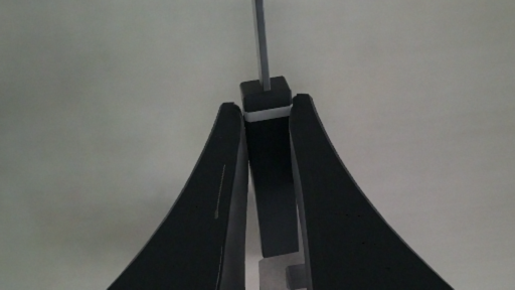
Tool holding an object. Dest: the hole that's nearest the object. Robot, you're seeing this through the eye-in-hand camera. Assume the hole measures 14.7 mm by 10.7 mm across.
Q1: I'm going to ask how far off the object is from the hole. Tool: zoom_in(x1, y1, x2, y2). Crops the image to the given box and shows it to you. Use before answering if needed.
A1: zoom_in(200, 110, 380, 290)
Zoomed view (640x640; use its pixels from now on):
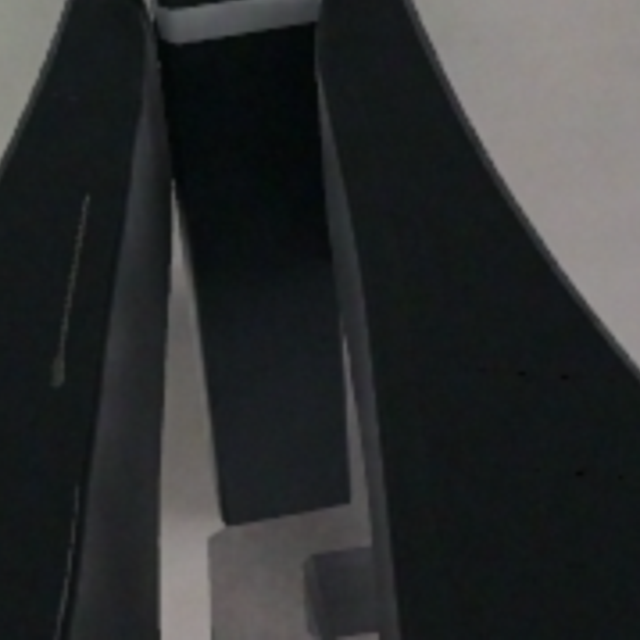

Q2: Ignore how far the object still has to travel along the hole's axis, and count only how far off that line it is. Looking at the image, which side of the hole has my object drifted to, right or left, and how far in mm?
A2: Left, 6.9 mm

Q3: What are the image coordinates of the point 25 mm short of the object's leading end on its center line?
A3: [264, 298]

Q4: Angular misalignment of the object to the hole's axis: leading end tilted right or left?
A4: Left

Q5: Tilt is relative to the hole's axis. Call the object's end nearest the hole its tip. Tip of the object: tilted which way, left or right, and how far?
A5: 6° to the left

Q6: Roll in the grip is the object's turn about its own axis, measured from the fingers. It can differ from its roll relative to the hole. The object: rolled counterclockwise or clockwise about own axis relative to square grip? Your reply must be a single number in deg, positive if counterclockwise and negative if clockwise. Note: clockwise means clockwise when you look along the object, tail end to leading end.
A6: 11

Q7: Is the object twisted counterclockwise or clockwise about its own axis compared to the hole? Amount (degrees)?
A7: 8 degrees counterclockwise

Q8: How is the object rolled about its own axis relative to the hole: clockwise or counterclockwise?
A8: Counterclockwise

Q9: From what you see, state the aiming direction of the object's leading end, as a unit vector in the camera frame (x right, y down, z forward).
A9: [0.09, 0.81, 0.58]

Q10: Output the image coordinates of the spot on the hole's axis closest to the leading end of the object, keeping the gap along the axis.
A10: [357, 506]

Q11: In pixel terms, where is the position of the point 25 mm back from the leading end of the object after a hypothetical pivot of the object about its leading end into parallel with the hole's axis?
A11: [232, 299]

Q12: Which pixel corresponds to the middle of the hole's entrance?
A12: [375, 587]

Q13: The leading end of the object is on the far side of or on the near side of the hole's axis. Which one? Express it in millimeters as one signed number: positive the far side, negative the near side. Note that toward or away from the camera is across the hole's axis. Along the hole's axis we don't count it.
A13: 4.6

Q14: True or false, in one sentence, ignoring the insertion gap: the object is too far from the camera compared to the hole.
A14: True, it is too far from the camera.

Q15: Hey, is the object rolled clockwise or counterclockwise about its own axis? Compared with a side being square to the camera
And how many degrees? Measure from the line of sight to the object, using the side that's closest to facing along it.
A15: 8 degrees counterclockwise

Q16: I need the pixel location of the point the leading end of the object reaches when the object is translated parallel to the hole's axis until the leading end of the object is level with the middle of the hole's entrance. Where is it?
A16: [301, 567]

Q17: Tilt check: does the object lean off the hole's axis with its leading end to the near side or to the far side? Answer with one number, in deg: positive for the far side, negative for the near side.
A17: 1

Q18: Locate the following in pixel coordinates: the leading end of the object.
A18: [280, 487]
